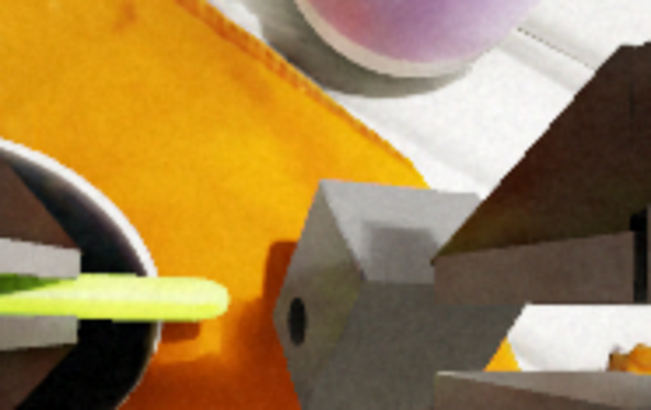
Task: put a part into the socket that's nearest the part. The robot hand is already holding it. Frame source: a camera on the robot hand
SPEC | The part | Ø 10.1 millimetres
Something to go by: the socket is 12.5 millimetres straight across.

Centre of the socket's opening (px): (297, 321)
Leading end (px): (225, 300)
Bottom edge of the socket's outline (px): (296, 347)
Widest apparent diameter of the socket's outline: 50 px
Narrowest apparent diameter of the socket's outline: 18 px
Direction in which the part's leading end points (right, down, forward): [0.90, 0.03, 0.44]
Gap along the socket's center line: 17 mm
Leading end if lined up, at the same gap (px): (229, 321)
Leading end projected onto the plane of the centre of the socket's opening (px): (291, 301)
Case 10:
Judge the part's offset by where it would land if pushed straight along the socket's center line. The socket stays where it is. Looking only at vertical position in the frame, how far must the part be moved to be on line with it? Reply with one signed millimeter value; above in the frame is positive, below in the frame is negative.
-5 mm
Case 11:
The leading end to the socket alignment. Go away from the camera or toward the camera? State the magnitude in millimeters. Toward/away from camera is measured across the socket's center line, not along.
Unclear from this view: probably between 9 mm toward and 1 mm away. A closer look or another angle would help.
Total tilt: 1.5°
